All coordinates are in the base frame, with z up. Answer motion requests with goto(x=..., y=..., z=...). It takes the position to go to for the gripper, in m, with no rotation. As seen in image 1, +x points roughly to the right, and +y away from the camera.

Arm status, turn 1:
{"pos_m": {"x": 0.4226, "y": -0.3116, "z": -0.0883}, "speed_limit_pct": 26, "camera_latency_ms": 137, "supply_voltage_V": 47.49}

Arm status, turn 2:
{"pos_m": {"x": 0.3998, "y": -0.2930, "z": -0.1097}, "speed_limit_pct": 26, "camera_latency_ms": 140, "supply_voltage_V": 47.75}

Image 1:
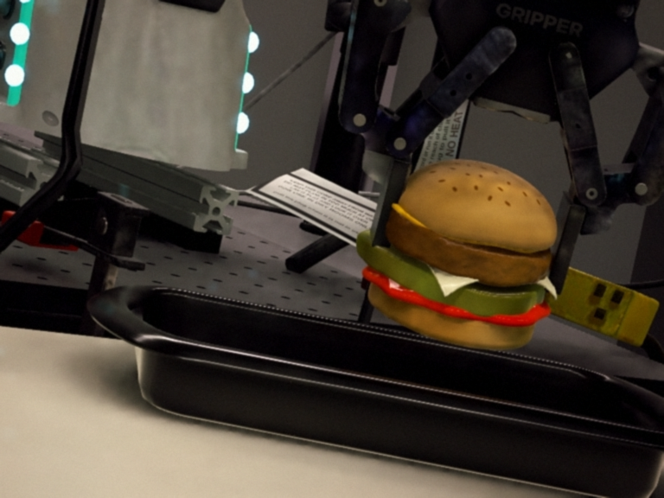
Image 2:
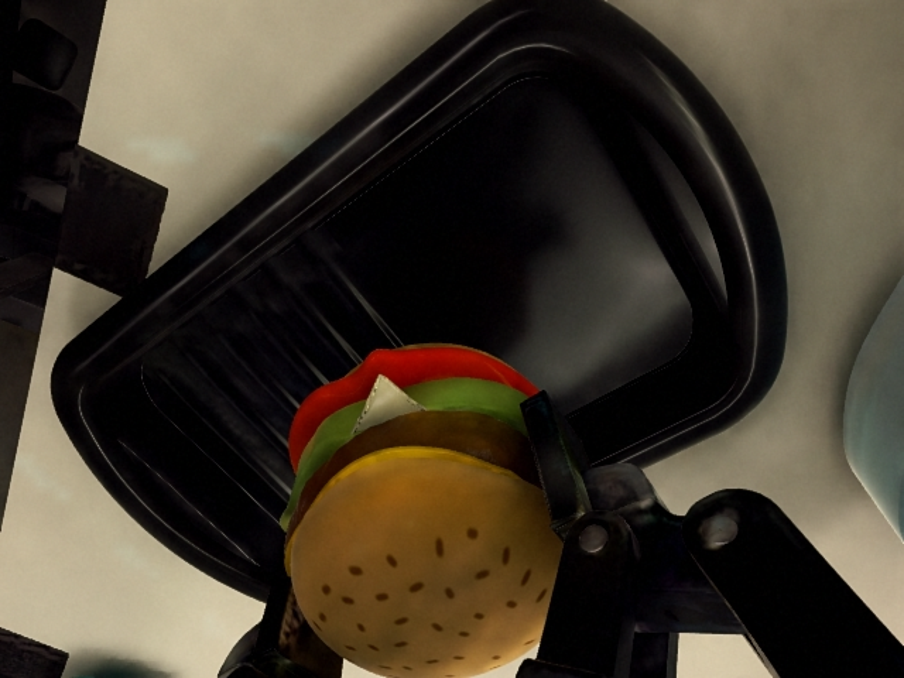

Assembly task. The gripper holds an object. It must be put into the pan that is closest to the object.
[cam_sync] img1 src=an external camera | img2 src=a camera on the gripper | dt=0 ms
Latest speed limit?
26%
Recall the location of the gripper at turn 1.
{"x": 0.4226, "y": -0.3116, "z": -0.0883}
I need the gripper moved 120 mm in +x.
goto(x=0.5198, y=-0.2930, z=-0.1097)
